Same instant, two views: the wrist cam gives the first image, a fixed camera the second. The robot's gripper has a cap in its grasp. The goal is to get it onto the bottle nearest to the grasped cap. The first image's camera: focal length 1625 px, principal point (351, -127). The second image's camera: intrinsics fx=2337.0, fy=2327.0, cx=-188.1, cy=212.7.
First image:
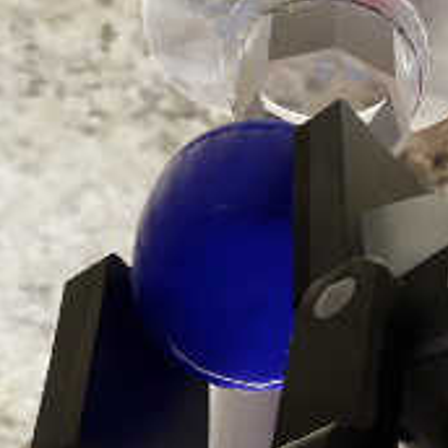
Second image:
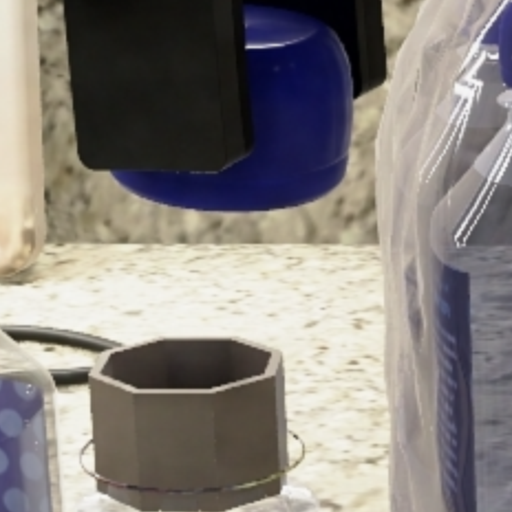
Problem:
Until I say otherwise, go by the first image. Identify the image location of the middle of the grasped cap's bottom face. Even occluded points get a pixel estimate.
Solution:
(265, 220)

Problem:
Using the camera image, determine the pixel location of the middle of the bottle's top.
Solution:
(322, 125)

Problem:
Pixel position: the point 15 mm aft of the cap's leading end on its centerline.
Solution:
(254, 277)

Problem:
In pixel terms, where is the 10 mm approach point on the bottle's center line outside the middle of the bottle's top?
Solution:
(320, 162)

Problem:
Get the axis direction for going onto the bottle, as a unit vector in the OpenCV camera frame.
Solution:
[0.00, -0.38, 0.92]

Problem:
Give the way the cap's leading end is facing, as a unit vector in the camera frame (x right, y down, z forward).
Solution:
[0.05, -0.27, 0.96]

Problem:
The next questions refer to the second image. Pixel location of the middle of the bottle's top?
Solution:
(185, 363)

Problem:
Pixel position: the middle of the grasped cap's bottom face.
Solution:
(225, 175)

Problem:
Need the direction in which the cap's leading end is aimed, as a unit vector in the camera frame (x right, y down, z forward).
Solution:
[0.03, 0.94, 0.33]

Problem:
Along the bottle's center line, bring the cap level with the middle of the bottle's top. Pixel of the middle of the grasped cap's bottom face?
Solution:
(235, 355)

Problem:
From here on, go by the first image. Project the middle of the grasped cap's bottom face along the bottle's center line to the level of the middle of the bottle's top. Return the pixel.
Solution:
(274, 122)

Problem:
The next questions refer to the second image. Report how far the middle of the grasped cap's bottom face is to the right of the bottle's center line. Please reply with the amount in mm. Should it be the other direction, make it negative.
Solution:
6.7

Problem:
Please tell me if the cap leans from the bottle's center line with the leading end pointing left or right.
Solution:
left

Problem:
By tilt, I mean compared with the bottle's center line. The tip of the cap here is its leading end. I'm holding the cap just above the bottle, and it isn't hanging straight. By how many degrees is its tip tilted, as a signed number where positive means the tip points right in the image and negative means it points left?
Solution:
-5°

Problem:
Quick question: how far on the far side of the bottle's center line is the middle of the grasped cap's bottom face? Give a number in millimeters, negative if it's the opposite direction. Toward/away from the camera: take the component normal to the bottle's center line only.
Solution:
2.1

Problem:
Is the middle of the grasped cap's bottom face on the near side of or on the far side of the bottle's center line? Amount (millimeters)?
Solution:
2.1 mm to the far side

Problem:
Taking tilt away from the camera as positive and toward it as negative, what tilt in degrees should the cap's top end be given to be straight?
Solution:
+5°

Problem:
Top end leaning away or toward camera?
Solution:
toward
